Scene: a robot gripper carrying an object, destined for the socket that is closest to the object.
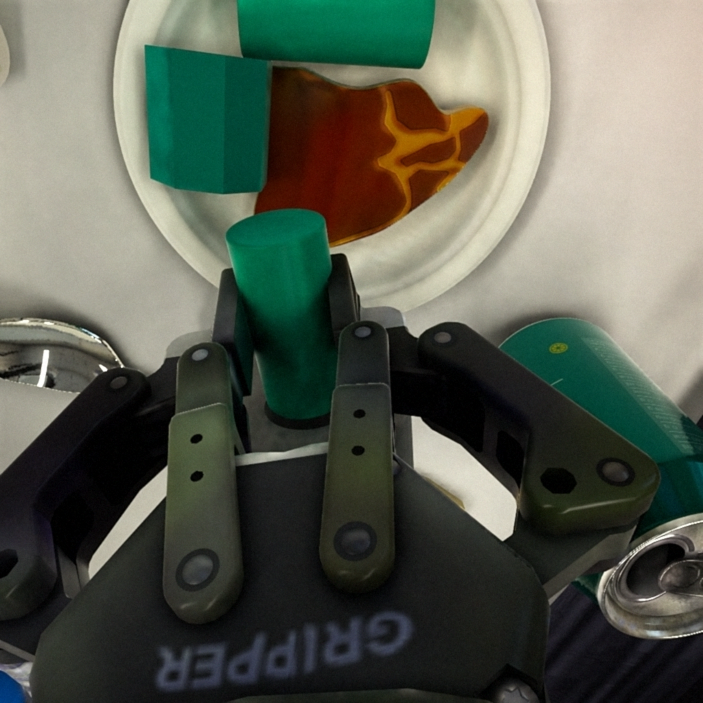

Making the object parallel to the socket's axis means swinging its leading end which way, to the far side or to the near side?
Near side
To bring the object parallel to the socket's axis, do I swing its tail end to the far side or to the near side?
Far side
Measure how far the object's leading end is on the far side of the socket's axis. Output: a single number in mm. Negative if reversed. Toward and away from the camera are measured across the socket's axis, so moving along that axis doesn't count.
0
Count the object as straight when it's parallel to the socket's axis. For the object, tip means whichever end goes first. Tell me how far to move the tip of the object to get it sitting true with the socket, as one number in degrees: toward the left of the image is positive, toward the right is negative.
2°
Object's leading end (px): (308,392)
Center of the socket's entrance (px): (310,401)
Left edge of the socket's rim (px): (264,408)
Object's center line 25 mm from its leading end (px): (295,330)
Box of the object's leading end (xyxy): [266, 368, 349, 420]
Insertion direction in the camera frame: [0.09, 0.87, 0.49]
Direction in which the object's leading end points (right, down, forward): [0.11, 0.82, 0.55]
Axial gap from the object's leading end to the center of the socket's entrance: 3 mm
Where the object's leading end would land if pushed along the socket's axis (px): (309,400)
